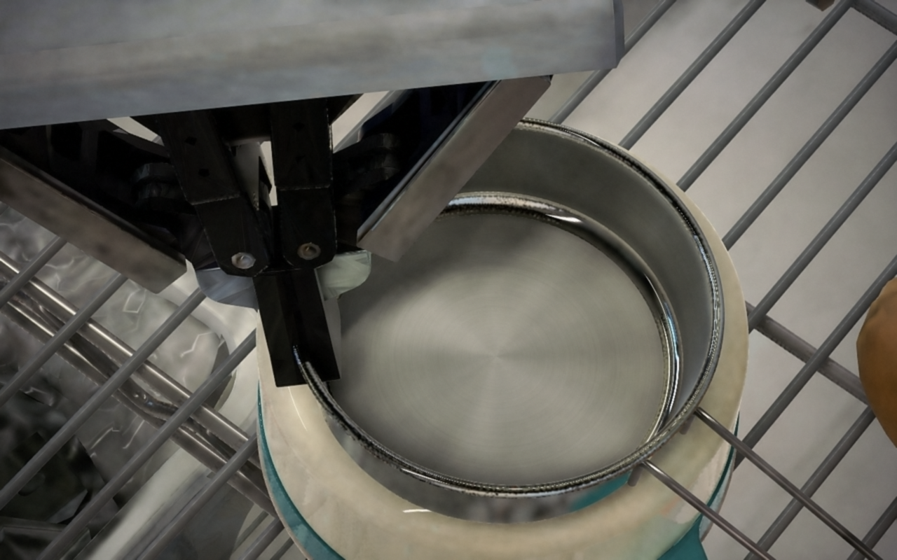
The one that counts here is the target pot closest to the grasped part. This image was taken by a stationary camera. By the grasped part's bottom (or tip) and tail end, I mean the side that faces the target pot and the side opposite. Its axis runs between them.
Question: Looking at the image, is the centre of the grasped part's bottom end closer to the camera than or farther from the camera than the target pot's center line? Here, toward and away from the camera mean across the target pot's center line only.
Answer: Closer
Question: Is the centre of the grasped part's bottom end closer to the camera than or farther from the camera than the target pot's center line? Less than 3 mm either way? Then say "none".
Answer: Closer
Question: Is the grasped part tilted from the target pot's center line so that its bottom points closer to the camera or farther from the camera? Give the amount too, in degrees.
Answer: 1° closer
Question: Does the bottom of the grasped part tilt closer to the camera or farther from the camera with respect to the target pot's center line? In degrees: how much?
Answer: 1° closer
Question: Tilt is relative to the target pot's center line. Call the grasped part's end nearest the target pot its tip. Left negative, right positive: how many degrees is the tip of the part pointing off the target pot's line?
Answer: -3°
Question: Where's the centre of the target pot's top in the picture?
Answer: x=504, y=310
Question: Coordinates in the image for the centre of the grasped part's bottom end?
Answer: x=495, y=359
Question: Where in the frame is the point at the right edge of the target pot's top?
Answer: x=730, y=325
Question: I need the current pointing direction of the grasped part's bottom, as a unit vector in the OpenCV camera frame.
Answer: [-0.07, 0.51, 0.86]
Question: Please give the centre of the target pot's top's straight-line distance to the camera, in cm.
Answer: 65.7 cm
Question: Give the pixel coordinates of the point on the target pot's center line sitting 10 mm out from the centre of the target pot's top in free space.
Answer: x=505, y=290
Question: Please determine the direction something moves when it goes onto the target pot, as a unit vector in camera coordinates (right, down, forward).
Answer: [-0.01, 0.49, 0.87]
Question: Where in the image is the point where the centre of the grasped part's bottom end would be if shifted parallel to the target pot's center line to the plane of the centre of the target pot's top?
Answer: x=493, y=386
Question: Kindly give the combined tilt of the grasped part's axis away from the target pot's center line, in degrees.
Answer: 3
